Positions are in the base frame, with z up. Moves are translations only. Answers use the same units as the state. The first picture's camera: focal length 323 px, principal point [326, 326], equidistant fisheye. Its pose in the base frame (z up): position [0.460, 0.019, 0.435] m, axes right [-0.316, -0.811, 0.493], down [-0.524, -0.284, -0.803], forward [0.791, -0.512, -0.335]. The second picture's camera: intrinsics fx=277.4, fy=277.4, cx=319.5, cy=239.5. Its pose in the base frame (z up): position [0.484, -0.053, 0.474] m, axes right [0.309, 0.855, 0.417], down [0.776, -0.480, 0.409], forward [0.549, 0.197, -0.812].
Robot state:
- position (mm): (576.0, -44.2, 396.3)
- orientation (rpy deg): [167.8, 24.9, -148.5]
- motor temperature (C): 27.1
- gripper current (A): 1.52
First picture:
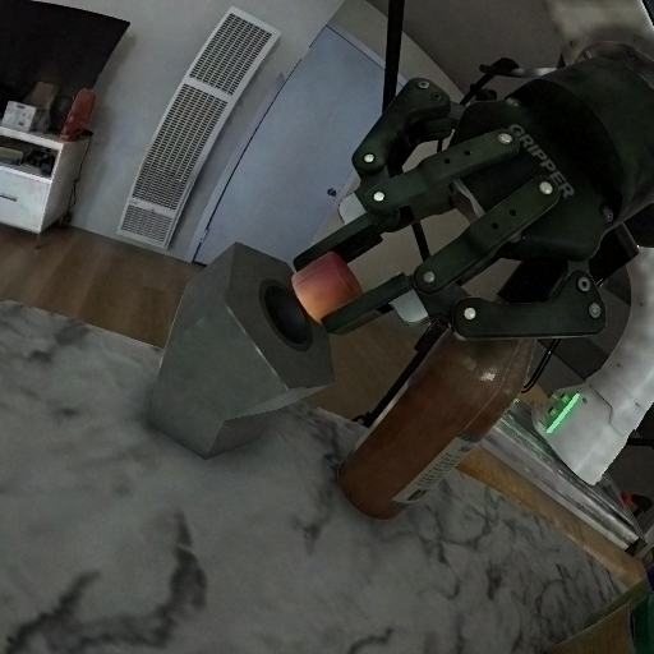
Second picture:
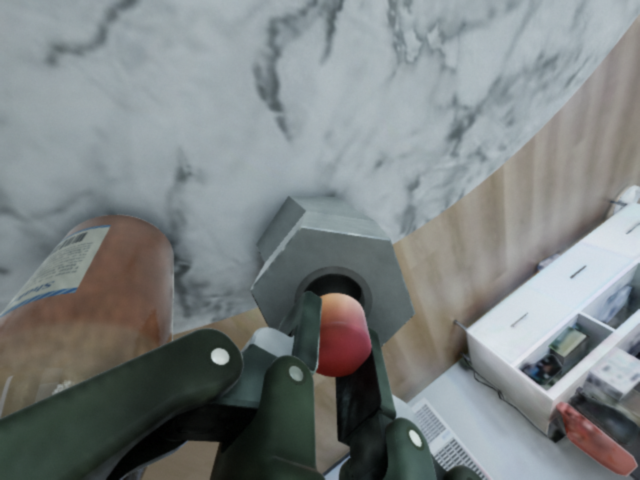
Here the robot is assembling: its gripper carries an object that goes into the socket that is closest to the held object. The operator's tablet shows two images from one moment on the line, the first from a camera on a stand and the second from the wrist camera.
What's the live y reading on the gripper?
-44.2 mm

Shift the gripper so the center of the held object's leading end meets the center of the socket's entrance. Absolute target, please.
(579.2, -39.8, 385.2)
